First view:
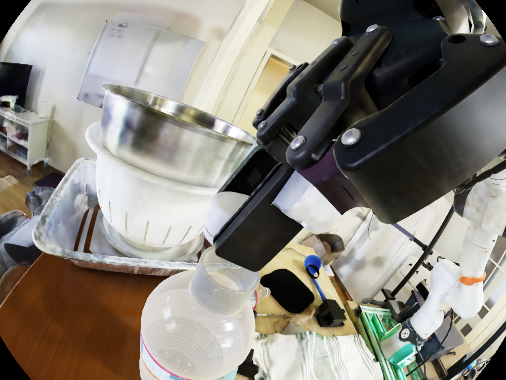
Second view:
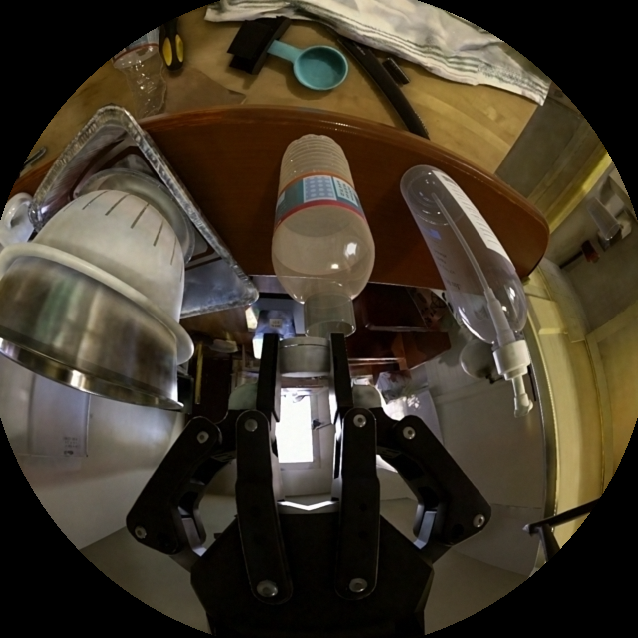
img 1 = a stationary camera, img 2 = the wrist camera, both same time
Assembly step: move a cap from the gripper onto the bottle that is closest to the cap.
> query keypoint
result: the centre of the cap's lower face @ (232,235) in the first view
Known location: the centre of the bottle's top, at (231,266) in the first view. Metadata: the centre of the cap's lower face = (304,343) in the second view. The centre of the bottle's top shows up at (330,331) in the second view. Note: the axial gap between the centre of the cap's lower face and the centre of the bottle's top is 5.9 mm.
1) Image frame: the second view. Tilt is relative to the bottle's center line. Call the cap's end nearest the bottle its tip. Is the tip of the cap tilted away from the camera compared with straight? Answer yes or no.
no
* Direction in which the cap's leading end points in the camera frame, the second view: [-0.04, -0.94, 0.34]
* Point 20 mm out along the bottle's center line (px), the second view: (333,370)
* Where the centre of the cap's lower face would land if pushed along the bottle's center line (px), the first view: (227,245)
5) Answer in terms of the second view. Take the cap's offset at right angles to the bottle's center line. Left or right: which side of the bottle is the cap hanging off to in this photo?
left
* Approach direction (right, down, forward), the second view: [-0.06, -0.90, 0.44]
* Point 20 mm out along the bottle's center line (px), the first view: (252,228)
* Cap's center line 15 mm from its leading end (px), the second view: (304,374)
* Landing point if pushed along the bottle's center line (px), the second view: (303,332)
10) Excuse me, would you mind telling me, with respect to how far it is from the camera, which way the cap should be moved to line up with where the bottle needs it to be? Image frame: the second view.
Farther from the camera
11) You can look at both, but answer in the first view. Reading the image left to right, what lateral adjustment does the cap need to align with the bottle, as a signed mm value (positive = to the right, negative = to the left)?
+6 mm
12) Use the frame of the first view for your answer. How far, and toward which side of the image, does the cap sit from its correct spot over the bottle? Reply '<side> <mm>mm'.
left 6mm
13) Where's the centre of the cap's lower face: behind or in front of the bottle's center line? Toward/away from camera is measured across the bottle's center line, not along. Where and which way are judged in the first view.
Behind
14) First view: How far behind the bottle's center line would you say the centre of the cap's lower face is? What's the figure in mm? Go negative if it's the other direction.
12
